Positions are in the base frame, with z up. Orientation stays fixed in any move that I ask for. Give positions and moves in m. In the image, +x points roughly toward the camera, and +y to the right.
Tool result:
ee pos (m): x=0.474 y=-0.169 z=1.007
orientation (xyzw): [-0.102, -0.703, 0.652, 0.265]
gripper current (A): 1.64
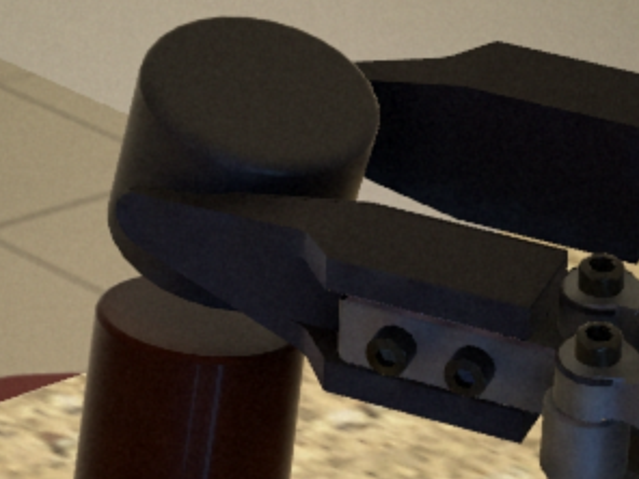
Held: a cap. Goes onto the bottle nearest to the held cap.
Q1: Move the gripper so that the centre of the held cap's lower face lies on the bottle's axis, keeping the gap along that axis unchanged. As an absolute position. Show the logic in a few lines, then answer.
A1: Now at x=0.474 y=-0.169 z=1.007
Move by x=0.004 y=-0.002 z=0.000
x: 0.474 + 0.004 = 0.478
y: -0.169 - 0.002 = -0.171
z: 1.007 + 0.000 = 1.007
Answer: x=0.478 y=-0.171 z=1.007
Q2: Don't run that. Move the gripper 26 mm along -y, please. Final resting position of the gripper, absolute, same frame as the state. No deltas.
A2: x=0.474 y=-0.195 z=1.007
